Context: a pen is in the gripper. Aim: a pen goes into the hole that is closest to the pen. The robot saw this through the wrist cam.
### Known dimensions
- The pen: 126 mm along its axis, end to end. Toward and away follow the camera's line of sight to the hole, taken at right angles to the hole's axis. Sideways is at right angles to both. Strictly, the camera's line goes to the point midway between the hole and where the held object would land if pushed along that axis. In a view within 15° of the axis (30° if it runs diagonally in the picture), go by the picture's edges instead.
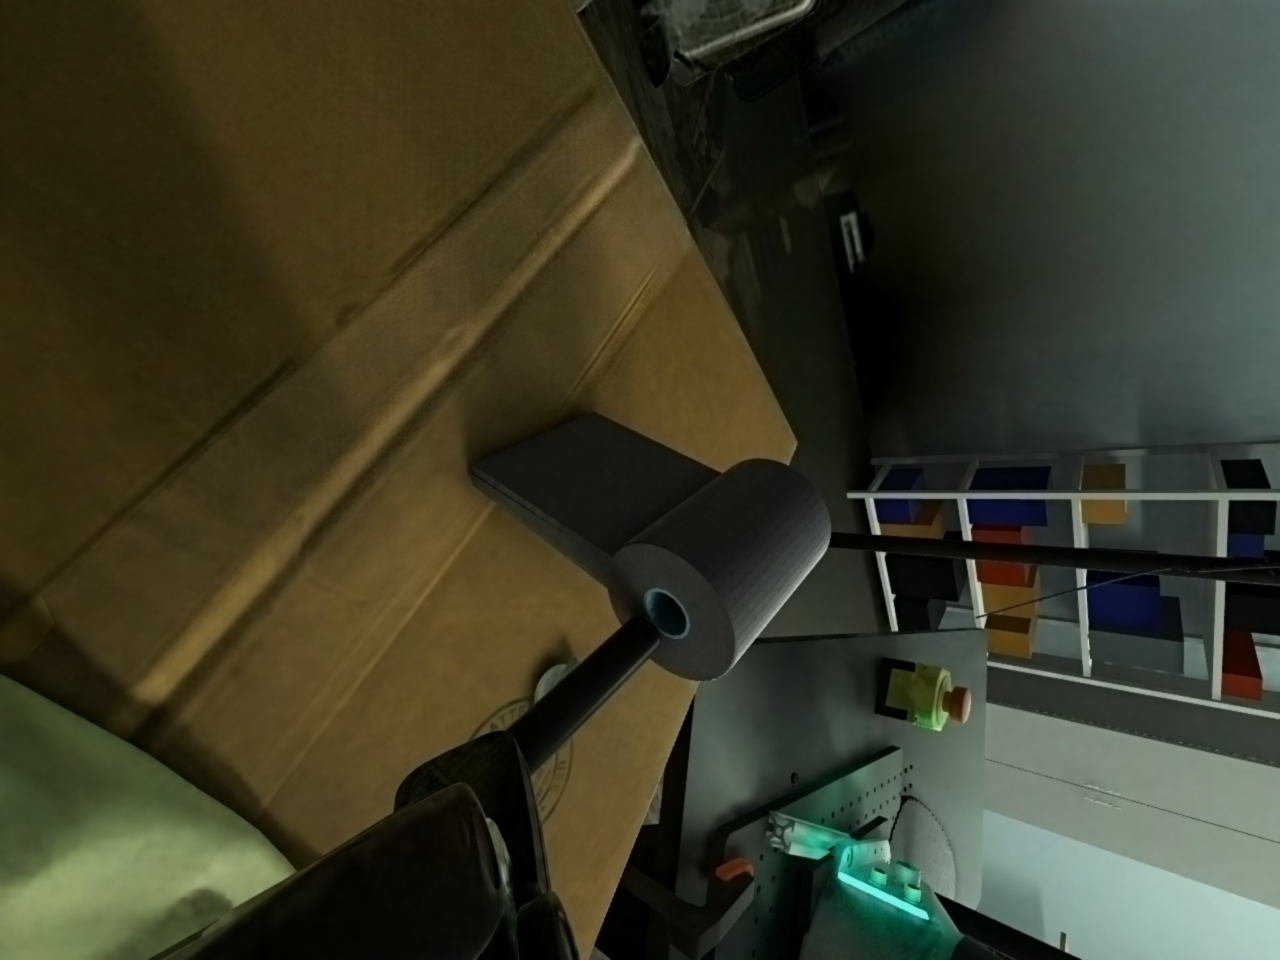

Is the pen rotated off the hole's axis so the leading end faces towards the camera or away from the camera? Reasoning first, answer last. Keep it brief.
If it were straight, the pen would be seen about 56° from end-on
It's seen about 59° from end-on
Its rear end leans 59 - 56 = 3° away from the camera, so its leading end points towards the camera
So: Towards
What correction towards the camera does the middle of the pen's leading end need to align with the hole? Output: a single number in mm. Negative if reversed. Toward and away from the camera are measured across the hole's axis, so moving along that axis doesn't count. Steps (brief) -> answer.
Leading end at x=648, y=629, hole at x=665, y=613
Gap along the axis ≈ 1.1 mm
Pushed straight in, it lands at x=651, y=627
Its miss has a component of 19.9 px away from the camera
Scale that way ≈ 2.32 px/mm
Offset = 19.9 / 2.32 = 8.6 mm
So: +8.6
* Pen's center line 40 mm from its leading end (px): x=528, y=743
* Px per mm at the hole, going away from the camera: 2.4
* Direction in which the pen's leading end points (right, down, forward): [0.64, -0.42, 0.64]
